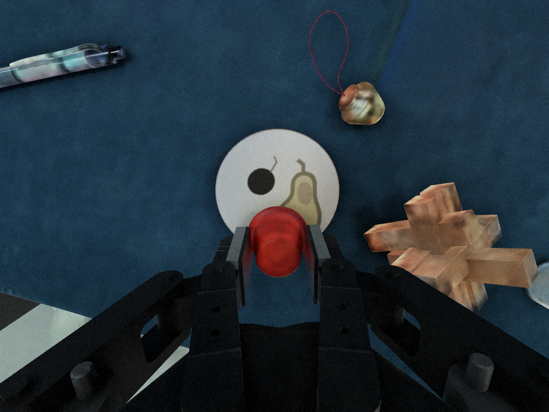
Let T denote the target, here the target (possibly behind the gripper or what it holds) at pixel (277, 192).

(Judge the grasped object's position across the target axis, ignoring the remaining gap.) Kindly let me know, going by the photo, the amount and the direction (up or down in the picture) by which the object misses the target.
Down, 22 mm

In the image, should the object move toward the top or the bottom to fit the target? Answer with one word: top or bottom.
top

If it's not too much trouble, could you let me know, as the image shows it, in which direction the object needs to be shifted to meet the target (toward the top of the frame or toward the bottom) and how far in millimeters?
Toward the top of the frame, 22 mm

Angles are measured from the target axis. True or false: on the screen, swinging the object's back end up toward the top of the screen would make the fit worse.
False
